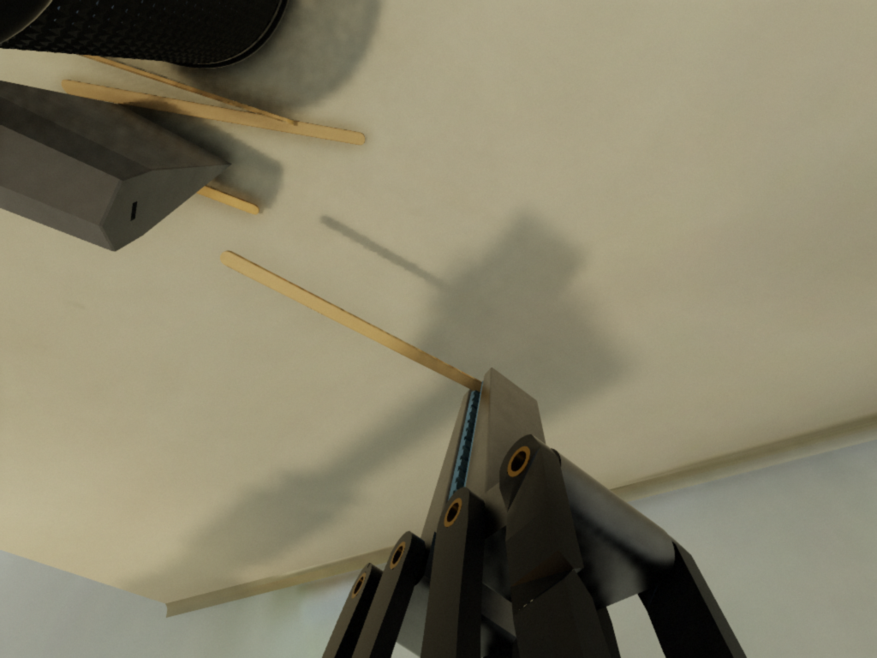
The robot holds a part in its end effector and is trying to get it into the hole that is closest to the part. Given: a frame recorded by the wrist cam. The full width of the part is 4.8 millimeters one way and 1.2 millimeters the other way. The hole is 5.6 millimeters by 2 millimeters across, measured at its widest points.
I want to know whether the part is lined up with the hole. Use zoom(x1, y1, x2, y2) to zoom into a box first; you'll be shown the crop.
zoom(80, 120, 370, 410)
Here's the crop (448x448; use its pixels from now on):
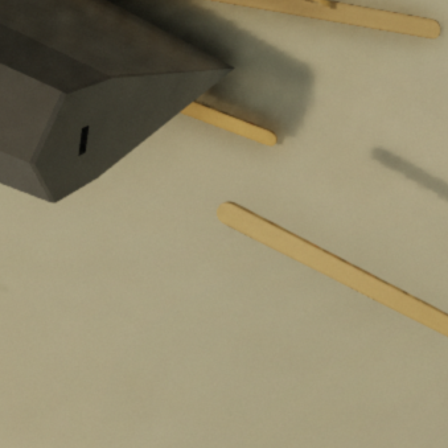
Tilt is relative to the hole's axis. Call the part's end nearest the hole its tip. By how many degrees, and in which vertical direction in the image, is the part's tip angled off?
4.8° up
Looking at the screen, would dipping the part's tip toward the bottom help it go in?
Yes
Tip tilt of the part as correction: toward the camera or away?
As correction, the tip should be tilted 3.5° toward the camera.
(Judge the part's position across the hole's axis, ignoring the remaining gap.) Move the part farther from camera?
No
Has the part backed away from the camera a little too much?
Yes
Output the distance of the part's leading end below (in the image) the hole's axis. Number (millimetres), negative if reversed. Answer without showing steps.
2
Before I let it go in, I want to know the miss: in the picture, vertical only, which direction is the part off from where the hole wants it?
Down
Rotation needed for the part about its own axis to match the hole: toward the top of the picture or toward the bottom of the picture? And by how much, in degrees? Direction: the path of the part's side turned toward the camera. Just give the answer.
9.3° down
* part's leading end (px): [218, 207]
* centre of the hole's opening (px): [83, 140]
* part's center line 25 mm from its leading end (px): [340, 270]
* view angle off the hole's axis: 68.0°
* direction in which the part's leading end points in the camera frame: [-0.83, -0.46, -0.32]
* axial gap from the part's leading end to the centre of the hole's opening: 22 mm
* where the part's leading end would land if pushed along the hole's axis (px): [85, 151]
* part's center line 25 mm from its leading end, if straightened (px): [344, 261]
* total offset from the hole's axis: 3 mm
